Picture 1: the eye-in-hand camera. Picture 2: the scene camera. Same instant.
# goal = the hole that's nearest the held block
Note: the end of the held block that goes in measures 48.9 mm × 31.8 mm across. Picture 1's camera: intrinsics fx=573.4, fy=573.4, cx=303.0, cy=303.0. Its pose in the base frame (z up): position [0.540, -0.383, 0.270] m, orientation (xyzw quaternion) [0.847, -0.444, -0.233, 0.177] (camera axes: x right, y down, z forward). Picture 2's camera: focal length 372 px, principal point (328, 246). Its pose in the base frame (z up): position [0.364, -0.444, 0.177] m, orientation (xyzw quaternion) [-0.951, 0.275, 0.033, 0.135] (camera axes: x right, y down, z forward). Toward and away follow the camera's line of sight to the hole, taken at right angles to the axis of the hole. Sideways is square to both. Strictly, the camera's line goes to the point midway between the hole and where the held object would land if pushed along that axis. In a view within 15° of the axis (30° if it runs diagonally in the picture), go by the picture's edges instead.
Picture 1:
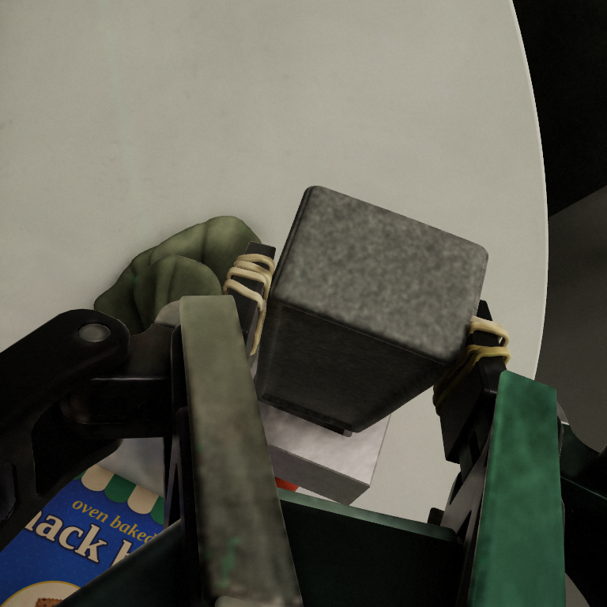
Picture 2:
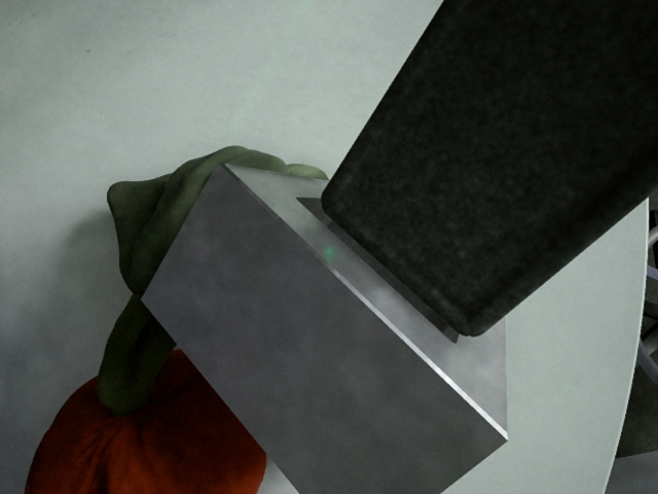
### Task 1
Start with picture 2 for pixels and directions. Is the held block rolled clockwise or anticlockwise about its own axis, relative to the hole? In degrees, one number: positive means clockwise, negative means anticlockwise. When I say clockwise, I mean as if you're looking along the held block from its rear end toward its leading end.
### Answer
-2.1
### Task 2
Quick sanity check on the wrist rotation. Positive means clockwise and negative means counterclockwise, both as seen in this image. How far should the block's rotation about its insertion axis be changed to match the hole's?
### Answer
2.1°
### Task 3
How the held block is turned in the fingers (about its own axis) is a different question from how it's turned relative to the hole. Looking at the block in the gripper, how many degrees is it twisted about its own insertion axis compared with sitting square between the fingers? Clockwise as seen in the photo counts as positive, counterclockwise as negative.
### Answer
6.9°
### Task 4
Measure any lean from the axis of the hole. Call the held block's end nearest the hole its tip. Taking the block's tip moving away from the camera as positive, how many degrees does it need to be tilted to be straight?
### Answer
-10.1°
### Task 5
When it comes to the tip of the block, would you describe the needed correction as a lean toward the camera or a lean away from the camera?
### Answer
Toward
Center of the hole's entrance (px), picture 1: (308, 381)
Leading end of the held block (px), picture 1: (316, 381)
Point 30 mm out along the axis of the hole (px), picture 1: (319, 353)
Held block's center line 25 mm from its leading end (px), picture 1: (324, 368)
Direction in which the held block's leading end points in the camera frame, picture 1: [-0.10, 0.34, 0.94]
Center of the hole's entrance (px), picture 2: (388, 256)
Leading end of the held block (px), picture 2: (406, 253)
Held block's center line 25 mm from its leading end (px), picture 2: (471, 178)
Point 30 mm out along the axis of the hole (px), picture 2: (464, 165)
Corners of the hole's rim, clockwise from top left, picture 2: (292, 196), (345, 199), (469, 307), (455, 345)
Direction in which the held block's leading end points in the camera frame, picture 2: [-0.50, 0.71, 0.50]
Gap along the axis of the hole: 4 mm
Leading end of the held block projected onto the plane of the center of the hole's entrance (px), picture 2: (397, 264)
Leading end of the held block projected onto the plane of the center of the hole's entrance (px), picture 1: (314, 384)
